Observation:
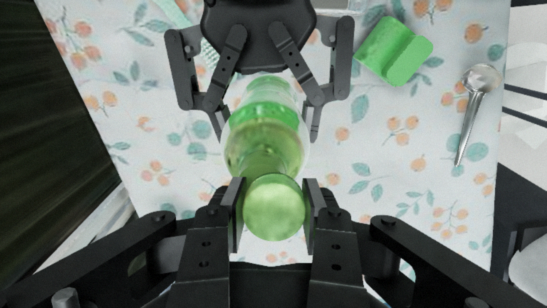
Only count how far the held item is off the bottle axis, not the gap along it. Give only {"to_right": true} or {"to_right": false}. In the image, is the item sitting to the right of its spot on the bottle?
{"to_right": true}

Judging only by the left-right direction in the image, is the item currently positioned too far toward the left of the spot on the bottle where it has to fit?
No

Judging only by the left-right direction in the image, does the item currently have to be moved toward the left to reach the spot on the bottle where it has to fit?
Yes

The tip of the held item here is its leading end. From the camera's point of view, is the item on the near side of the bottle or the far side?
The far side.

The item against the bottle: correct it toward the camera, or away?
toward the camera

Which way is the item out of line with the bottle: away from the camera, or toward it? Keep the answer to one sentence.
It is out of line away from the camera.

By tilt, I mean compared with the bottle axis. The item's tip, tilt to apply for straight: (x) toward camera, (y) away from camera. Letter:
x

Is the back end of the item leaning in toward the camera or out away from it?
toward
